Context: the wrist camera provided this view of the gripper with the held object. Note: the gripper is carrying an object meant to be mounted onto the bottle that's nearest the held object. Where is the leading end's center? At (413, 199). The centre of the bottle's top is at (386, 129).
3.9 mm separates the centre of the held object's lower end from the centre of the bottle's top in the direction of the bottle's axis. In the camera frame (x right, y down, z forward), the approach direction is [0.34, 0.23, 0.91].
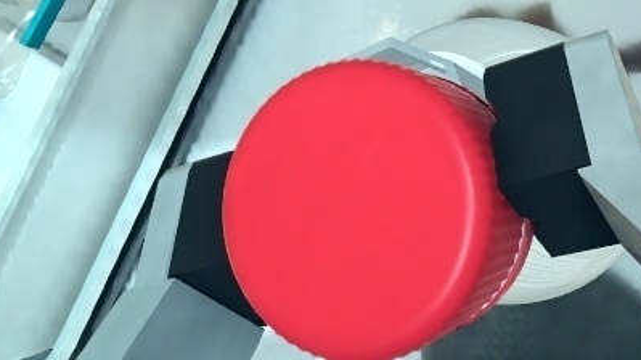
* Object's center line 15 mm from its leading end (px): (367, 203)
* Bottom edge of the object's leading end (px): (398, 330)
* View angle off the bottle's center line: 22°
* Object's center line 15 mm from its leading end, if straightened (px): (367, 200)
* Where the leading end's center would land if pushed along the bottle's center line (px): (423, 199)
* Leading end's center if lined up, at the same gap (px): (375, 127)
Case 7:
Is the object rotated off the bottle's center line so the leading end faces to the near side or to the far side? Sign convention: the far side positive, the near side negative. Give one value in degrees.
0
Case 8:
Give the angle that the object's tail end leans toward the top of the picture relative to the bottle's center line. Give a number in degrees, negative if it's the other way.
-1
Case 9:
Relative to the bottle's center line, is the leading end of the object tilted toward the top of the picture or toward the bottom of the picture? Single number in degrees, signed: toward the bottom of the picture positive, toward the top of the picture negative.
-1
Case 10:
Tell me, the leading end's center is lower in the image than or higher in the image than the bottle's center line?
Lower
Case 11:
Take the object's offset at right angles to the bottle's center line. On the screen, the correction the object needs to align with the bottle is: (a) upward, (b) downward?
(a) upward
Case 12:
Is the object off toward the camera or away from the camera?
toward the camera
